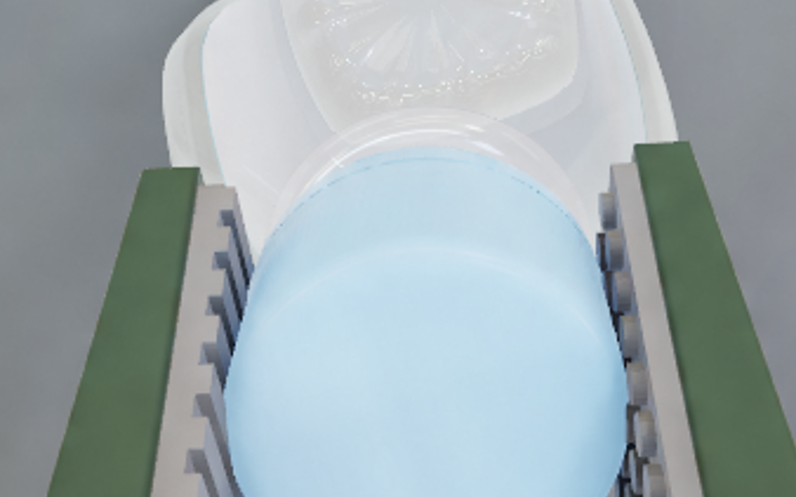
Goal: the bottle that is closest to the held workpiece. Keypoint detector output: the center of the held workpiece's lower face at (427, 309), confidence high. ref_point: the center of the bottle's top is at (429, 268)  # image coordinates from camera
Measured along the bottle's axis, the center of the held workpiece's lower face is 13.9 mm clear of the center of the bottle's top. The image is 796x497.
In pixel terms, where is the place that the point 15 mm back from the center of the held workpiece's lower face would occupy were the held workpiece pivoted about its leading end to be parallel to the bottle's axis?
(427, 395)
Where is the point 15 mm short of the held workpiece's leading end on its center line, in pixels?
(427, 403)
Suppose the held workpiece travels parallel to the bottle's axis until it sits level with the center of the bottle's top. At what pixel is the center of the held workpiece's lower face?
(428, 247)
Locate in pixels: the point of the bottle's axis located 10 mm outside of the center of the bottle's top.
(429, 313)
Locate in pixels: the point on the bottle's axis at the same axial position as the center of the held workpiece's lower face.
(429, 332)
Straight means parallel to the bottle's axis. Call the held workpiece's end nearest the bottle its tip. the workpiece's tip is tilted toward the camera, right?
yes
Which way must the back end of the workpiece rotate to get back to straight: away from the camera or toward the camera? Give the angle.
Toward the camera, 3°
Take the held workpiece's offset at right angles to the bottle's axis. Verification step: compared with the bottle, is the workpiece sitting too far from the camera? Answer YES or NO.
NO
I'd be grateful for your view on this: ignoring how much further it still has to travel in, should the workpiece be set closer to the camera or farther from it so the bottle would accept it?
farther
